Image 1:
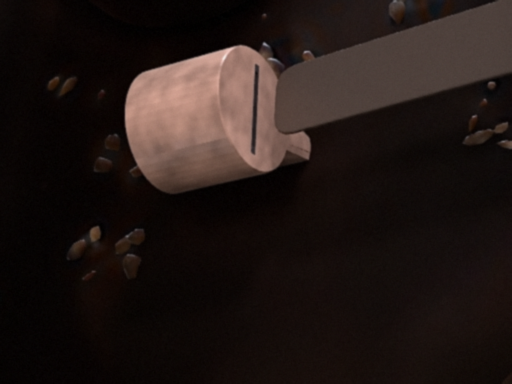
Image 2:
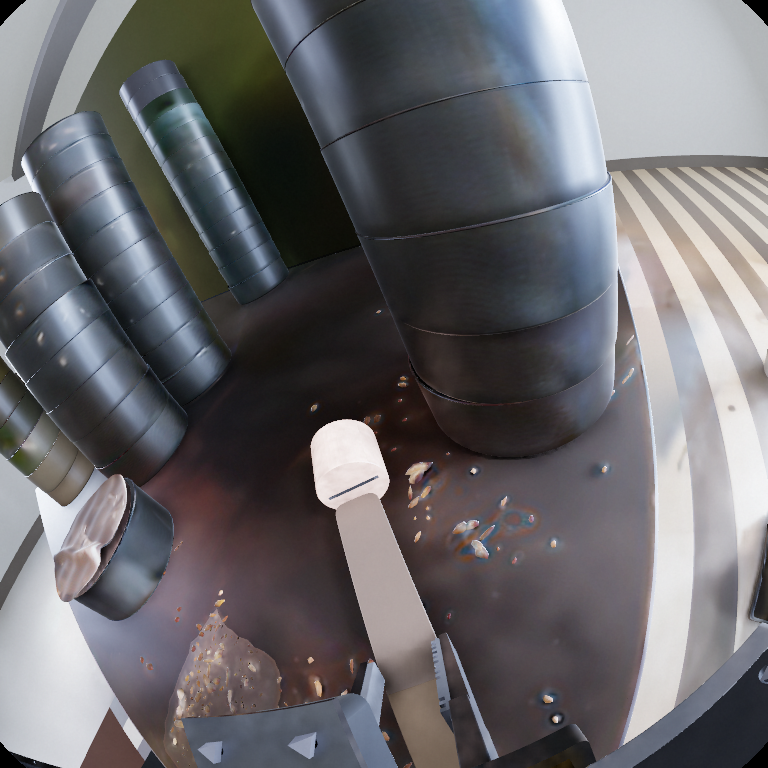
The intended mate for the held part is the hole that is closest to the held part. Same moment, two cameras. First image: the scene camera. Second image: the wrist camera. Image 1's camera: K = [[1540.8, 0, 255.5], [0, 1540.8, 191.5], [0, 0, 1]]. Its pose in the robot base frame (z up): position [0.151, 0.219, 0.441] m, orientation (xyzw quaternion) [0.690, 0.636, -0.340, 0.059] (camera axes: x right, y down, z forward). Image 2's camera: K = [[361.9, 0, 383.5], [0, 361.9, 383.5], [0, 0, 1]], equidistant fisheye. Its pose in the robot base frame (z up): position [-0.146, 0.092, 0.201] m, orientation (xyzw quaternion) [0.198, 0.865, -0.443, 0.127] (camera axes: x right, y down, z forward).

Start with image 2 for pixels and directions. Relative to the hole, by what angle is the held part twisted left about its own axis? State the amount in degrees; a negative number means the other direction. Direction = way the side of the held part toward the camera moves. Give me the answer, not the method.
-6
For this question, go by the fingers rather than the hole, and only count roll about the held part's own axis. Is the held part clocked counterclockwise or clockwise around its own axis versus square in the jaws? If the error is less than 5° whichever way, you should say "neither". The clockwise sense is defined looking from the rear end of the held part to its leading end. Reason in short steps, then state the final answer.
Across its leading end, its midline runs from (337, 505) to (371, 491)
Square in the fingers, that would run from (338, 505) to (371, 491)
So it's rolled about 1° clockwise
=> neither
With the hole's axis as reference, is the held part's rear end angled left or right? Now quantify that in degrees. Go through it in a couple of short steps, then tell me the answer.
Leading end at (354, 498)
50 mm back along its center line: (377, 569)
If it were straight, that would be at (372, 570)
The difference has a component of 5.5 px right
At about 1.95 px/mm, that's 5.5 / 1.95 = 2.8 mm
Its rear end leans asin(2.8 / 50) = 3° that way, so its leading end points left
=> 3° right
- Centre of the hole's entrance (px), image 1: (255, 108)
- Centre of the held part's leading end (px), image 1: (275, 104)
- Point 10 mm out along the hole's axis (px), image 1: (279, 102)
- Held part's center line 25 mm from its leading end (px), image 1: (338, 85)
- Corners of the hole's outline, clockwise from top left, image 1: (255, 70), (258, 73), (255, 147), (251, 145)
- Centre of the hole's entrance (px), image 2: (353, 488)
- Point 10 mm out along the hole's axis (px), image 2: (356, 500)
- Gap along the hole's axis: 8.9 mm
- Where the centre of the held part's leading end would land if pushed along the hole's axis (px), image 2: (352, 488)
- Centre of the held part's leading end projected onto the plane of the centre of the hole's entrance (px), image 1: (254, 109)
